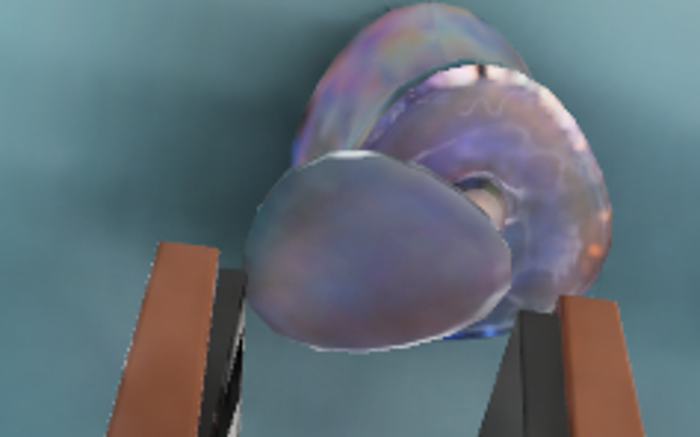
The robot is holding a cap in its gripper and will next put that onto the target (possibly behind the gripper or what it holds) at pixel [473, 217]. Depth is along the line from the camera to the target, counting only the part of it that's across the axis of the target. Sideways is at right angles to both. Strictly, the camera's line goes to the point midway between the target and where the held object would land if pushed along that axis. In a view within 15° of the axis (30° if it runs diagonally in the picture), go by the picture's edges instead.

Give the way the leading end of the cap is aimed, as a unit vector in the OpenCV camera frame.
[-0.01, -0.70, 0.71]
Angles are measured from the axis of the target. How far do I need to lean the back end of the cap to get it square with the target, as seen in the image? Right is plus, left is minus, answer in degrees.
19°
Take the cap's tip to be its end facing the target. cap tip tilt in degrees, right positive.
19
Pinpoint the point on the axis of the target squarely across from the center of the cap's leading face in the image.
(491, 245)
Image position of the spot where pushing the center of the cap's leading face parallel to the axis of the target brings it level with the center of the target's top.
(358, 225)
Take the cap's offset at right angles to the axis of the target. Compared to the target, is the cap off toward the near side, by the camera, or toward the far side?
Toward the near side, 4.1 mm.
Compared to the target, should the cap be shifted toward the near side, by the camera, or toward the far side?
Toward the far side, 4.1 mm.
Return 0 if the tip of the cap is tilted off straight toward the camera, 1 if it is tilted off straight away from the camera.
0
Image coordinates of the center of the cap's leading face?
(371, 253)
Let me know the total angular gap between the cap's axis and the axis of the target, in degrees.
25°
